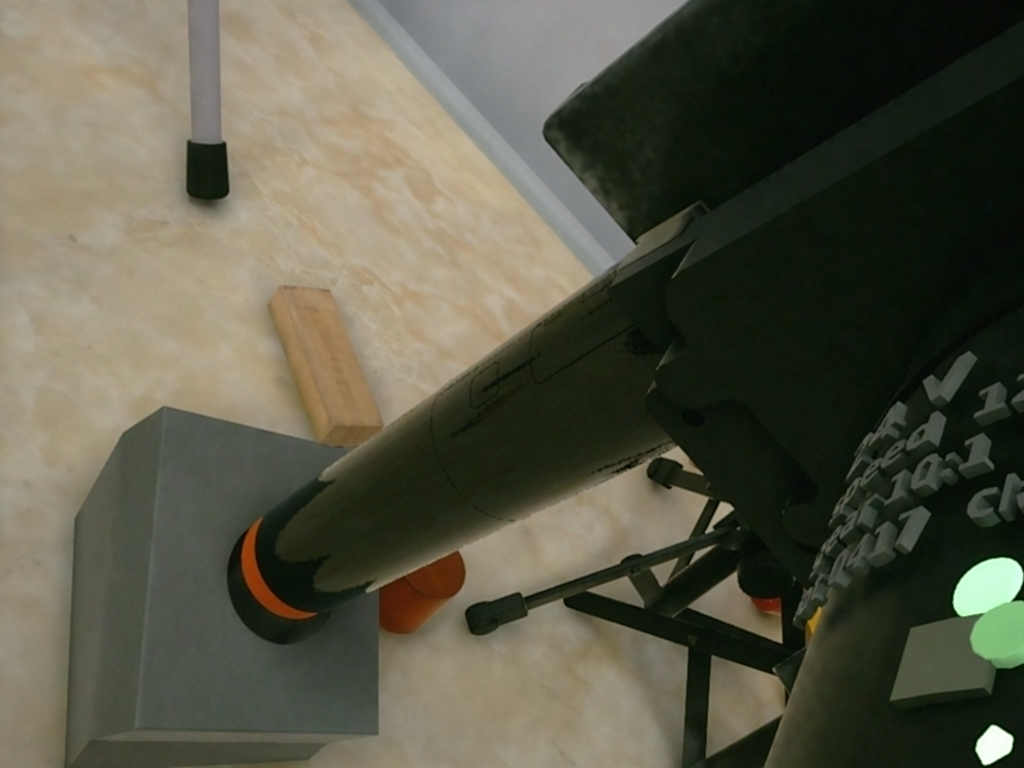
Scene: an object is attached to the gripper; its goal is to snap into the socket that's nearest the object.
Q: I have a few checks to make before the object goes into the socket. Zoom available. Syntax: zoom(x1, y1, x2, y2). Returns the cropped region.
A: zoom(180, 258, 690, 768)
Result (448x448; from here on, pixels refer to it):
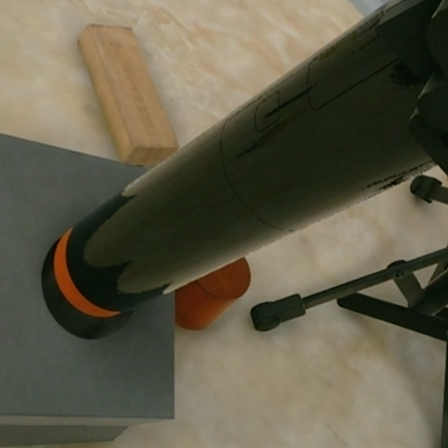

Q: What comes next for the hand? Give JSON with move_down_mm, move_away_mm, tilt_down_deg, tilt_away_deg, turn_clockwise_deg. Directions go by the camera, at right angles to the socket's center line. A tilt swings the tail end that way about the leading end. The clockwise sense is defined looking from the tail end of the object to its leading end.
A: {"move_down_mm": 3.4, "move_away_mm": 4.6, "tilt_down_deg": 6, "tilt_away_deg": 1, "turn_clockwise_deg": 0}
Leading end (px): x=97, y=269
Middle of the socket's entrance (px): x=91, y=282
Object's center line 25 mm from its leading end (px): x=138, y=245
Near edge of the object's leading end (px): x=56, y=284
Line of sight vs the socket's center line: 34°
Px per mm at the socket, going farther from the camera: 2.6
